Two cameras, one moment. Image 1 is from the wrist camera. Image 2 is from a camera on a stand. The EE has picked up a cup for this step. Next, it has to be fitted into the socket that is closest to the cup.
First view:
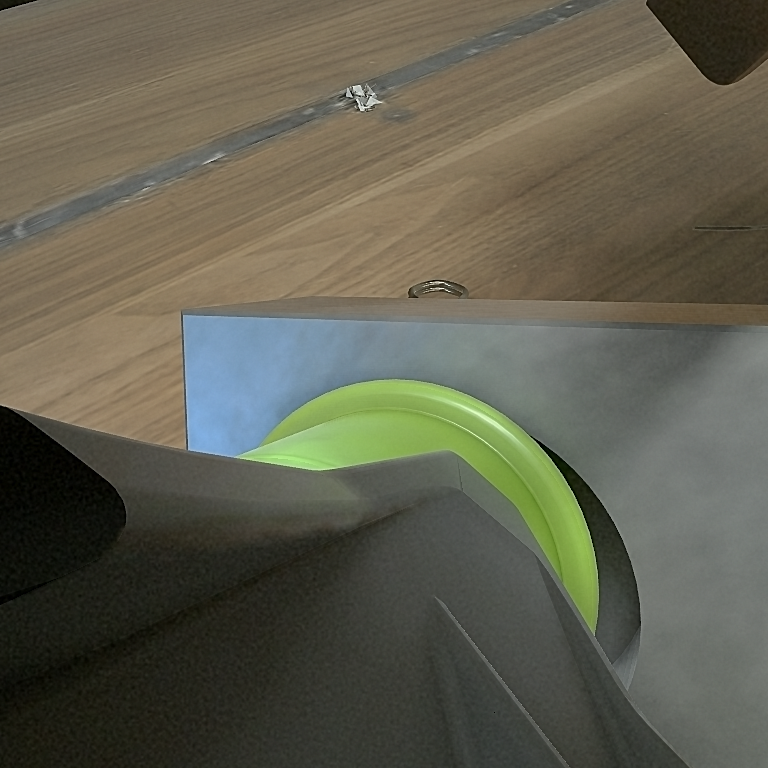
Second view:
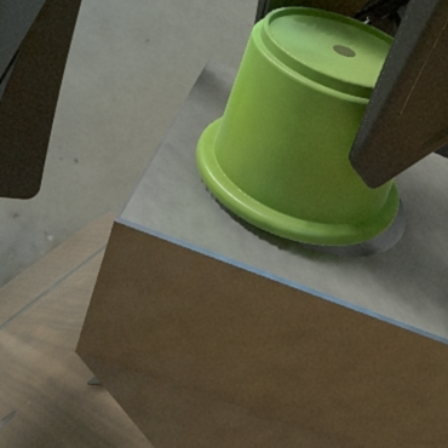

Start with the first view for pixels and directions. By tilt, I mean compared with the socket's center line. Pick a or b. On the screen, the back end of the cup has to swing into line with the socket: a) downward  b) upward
a
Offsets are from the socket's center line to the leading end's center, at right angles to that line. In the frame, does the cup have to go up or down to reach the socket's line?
It has to go down in the frame.
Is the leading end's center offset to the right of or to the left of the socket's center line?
left
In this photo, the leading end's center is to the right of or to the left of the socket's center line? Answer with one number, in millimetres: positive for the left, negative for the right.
3.8
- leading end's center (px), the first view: [400, 572]
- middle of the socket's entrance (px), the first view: [433, 599]
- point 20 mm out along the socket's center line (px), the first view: [375, 670]
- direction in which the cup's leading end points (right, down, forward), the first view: [0.37, -0.06, 0.93]
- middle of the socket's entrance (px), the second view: [311, 180]
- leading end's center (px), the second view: [298, 175]
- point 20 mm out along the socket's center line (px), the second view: [344, 116]
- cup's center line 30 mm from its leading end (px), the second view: [338, 66]
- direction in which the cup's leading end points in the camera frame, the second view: [-0.31, 0.78, 0.54]
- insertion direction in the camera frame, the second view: [-0.39, 0.75, 0.54]
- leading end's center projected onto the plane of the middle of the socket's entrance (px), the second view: [295, 182]
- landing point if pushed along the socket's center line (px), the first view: [406, 566]
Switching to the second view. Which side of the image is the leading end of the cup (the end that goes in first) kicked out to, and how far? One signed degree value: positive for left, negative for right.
-5°
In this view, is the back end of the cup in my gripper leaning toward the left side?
Yes
